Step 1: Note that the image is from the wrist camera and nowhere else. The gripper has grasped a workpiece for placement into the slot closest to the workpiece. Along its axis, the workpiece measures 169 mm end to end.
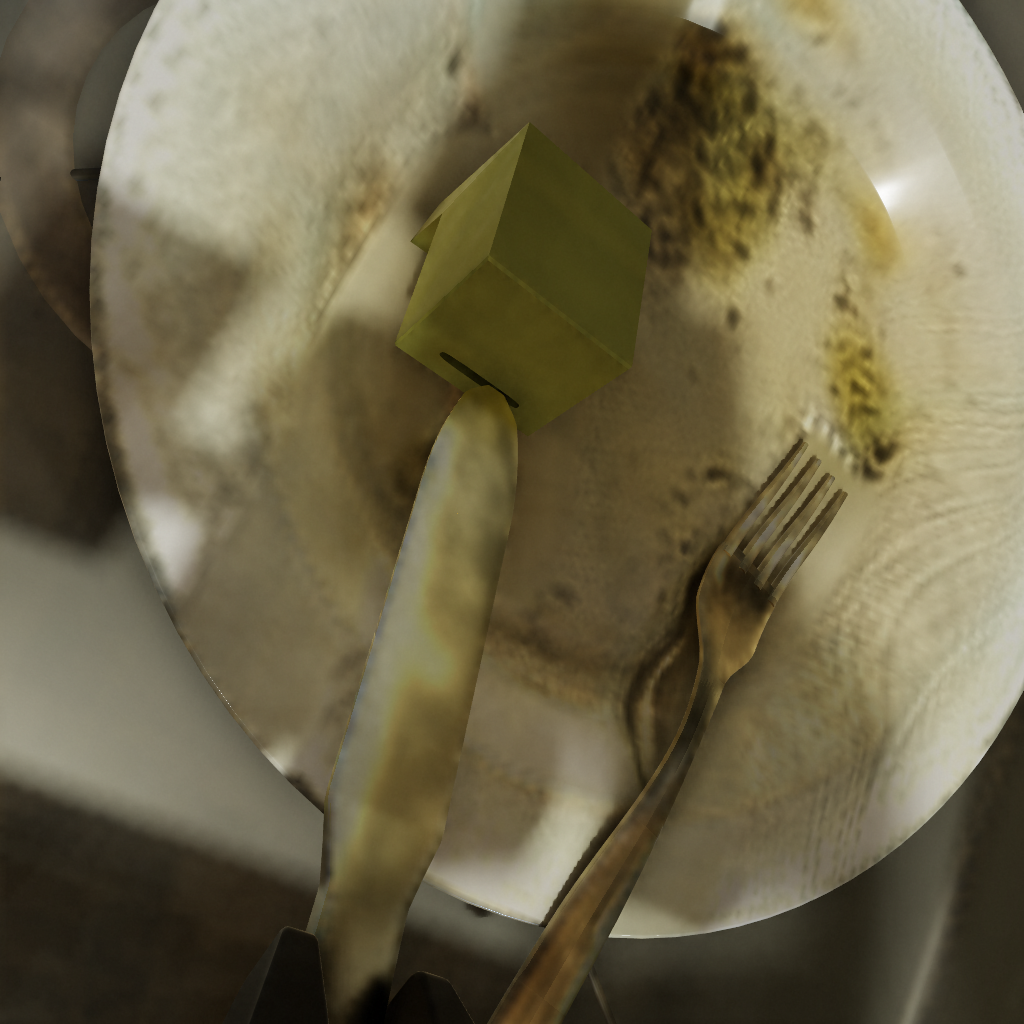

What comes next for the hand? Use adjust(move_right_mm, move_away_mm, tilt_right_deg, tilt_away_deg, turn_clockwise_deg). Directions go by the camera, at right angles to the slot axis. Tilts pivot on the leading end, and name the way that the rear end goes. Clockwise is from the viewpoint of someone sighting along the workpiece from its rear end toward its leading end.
adjust(-3.4, 6.1, 0, 1, 0)
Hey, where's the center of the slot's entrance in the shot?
(480, 380)
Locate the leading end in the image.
(496, 391)
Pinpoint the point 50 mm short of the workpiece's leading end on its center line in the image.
(430, 631)
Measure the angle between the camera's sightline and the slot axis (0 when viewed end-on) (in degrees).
47 degrees
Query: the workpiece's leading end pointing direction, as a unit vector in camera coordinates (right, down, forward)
[0.18, -0.78, 0.59]
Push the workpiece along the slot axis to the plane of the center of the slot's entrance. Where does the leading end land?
(503, 363)
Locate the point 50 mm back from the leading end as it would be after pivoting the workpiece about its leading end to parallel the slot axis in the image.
(432, 635)
